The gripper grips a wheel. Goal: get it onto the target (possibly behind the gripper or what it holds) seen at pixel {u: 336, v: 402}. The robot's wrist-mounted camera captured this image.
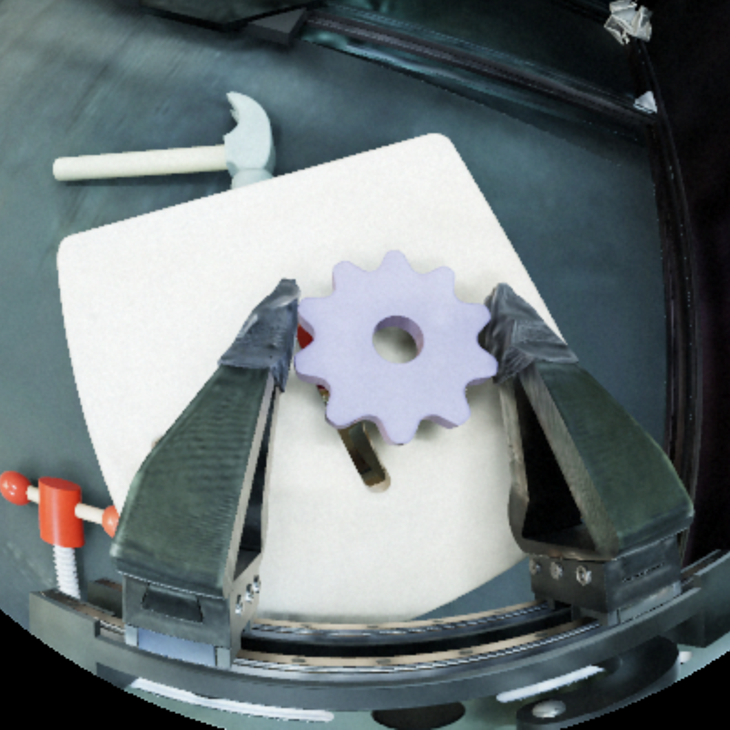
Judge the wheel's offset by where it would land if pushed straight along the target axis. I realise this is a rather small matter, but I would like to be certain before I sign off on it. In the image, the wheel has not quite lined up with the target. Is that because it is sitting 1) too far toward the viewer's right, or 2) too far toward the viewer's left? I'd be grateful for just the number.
1
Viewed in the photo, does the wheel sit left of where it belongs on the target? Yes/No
No
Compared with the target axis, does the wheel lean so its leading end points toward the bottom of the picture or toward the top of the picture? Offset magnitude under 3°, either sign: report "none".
down
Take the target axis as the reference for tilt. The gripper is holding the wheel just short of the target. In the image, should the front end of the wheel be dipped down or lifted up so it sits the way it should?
up
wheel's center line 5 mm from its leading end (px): (396, 344)
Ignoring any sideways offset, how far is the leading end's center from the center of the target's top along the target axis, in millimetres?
Hard to tell when looking along the axis: probably 7 to 20 mm. A look from the side would help.
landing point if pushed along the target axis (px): (387, 353)
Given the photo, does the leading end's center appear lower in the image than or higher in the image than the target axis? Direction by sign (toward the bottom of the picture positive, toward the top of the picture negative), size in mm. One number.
-15
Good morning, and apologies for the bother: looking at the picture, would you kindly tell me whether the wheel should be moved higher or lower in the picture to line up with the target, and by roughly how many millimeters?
Lower, by 15 mm
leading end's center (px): (393, 349)
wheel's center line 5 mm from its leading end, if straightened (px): (396, 347)
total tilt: 11°
